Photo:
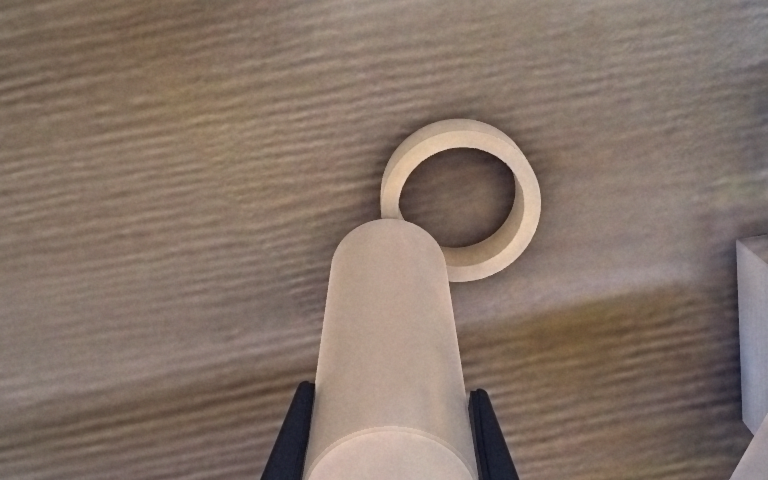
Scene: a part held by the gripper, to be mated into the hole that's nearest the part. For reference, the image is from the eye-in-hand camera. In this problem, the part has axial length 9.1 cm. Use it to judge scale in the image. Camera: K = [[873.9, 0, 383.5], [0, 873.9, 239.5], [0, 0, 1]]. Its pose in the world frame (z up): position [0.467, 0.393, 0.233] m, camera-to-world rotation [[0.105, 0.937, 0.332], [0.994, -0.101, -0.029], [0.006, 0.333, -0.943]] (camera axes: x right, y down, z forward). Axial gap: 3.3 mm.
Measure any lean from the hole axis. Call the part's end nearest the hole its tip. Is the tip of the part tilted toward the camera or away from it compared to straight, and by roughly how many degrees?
Toward the camera, 3°
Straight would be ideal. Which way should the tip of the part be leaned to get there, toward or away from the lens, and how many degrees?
Away from the lens, 3°
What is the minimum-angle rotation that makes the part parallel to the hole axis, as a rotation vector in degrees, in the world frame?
[-1, -3, 0]
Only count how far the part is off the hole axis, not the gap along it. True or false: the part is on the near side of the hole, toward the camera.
False
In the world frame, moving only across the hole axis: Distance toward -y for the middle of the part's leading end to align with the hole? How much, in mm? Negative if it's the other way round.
-20.5
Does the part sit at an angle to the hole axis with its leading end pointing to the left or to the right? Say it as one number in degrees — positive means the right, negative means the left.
+1
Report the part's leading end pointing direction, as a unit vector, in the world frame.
[-0.06, 0.01, -1.00]
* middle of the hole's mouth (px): x=461, y=208
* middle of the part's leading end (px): x=388, y=272
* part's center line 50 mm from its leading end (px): x=389, y=372
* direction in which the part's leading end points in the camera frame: [0.00, -0.39, 0.92]
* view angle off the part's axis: 25 deg
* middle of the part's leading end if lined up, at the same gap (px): x=462, y=212
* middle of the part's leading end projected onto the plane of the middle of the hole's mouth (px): x=388, y=267
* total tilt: 3 deg
